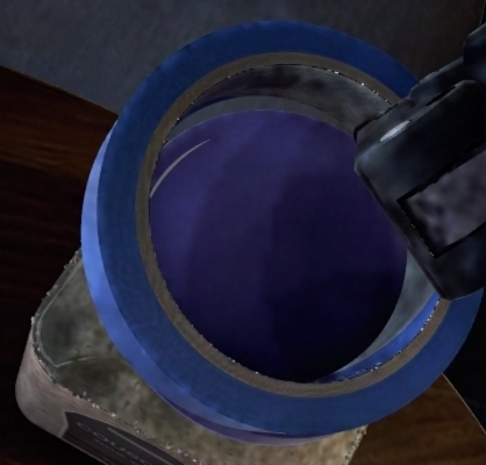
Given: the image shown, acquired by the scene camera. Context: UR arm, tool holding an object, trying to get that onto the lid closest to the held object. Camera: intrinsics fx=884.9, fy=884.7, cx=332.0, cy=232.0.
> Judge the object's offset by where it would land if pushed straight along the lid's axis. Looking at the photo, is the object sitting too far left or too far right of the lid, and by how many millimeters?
Too far left, 7.9 mm
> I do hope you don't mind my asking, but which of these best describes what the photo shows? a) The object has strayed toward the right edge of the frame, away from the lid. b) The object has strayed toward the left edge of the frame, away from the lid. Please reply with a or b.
b
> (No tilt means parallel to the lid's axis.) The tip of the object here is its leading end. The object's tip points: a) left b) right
a
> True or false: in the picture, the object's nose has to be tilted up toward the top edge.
False
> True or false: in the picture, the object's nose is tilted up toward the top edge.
True
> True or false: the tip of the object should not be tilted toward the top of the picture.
True
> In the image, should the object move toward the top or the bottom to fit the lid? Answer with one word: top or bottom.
bottom
